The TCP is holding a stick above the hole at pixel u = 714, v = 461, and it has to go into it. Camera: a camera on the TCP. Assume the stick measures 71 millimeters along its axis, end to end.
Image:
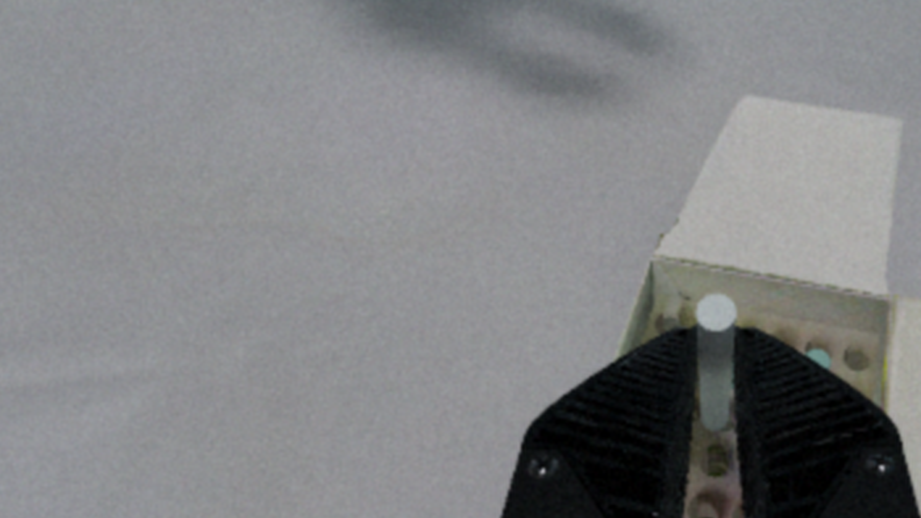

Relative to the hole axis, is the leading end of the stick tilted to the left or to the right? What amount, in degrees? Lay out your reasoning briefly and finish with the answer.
Leading end at (714, 417)
50 mm back along its center line: (715, 349)
If it were straight, that would be at (711, 328)
The difference has a component of 3.1 px to the right
At about 4.22 px/mm, that's 3.1 / 4.22 = 0.7 mm
Its upper end leans asin(0.7 / 50) = 1° that way, so its leading end points to the left
Answer: Left, 1 deg
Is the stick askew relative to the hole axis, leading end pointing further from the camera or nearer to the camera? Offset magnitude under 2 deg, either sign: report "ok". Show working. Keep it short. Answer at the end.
If it were straight, the stick would be seen about 24° from end-on
It's seen about 17° from end-on
Its upper end leans 24 - 17 = 7° nearer to the camera, so its leading end points further from the camera
Answer: Further
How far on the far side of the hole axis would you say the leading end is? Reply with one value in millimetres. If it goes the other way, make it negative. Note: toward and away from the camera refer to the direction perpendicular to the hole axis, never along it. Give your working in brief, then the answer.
Leading end at (714, 417), hole at (714, 461)
Gap along the axis ≈ 7.9 mm
Pushed straight in, it lands at (715, 428)
Its miss has a component of 32.8 px further from the camera
Scale that way ≈ 3.4 px/mm
Offset = 32.8 / 3.4 = 9.6 mm
Answer: 9.6
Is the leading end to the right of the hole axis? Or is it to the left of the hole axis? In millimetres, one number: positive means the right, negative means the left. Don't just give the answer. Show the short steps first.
Leading end at (714, 417), hole at (714, 461)
Gap along the axis ≈ 7.9 mm
Pushed straight in, it lands at (715, 428)
Its miss has a component of 1.8 px to the right
Scale that way ≈ 3.44 px/mm
Offset = 1.8 / 3.44 = 0.5 mm
Answer: 0.5
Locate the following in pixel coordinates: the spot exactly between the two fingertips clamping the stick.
(715, 340)
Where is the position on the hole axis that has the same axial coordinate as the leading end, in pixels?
(714, 450)
